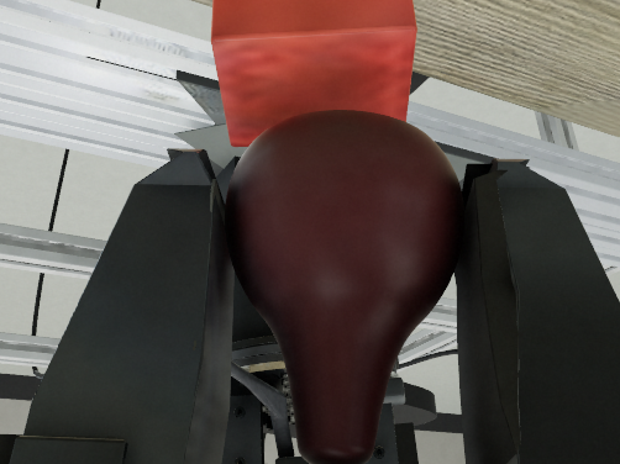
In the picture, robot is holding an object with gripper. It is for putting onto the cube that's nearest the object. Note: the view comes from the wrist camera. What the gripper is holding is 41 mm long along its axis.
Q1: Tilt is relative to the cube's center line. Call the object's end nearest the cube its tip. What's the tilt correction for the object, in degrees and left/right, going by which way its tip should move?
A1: 5° left
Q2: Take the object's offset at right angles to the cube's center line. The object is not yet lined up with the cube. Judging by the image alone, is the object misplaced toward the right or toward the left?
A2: Toward the right
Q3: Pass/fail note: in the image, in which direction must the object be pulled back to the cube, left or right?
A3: Left
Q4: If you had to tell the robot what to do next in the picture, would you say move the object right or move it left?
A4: I'd say move it left.
